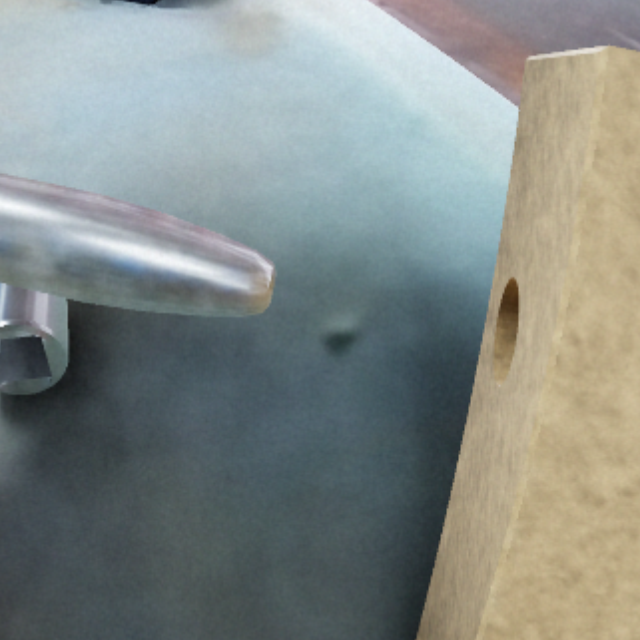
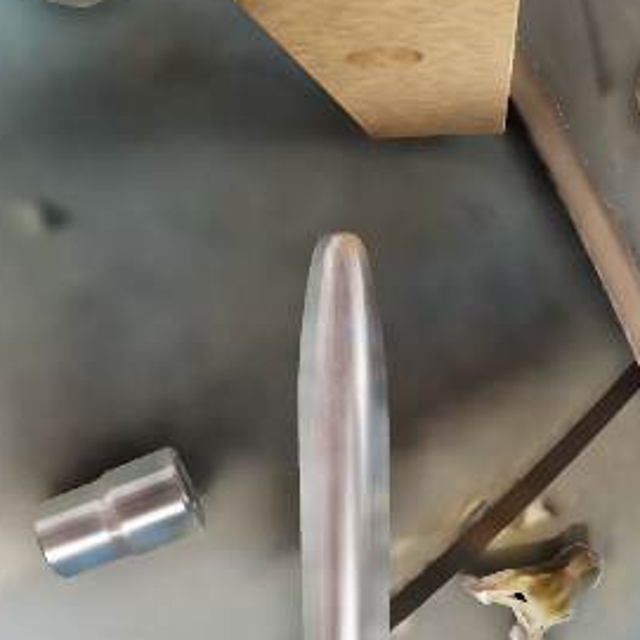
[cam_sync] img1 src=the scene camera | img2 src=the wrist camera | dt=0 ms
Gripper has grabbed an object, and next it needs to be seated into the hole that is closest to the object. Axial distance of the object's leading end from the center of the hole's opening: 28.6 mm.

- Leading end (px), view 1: (272, 289)
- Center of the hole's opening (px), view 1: (505, 331)
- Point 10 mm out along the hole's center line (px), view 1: (422, 321)
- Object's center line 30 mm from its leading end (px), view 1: (53, 239)
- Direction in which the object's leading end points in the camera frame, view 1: [0.97, 0.22, -0.04]
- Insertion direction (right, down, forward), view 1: [0.99, 0.13, -0.08]
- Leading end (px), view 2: (339, 234)
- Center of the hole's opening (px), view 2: (384, 58)
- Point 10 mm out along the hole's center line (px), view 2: (386, 117)
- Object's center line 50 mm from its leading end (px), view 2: (343, 539)
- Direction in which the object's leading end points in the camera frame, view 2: [-0.01, -1.00, 0.04]
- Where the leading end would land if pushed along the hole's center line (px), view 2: (334, 63)
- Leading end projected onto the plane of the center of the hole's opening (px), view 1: (494, 317)
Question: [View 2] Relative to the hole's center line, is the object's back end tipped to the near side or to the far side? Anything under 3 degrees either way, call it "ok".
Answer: Near side
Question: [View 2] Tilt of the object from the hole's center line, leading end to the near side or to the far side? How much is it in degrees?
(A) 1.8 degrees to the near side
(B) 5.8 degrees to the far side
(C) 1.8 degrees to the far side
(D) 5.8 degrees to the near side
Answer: B
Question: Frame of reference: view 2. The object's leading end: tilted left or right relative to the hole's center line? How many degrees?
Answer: Right, 0.2 degrees
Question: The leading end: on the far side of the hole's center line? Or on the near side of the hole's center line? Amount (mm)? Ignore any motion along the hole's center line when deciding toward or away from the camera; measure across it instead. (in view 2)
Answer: Far side, 2.3 mm
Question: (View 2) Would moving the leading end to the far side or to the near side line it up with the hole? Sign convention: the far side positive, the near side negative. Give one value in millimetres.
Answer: -2.3
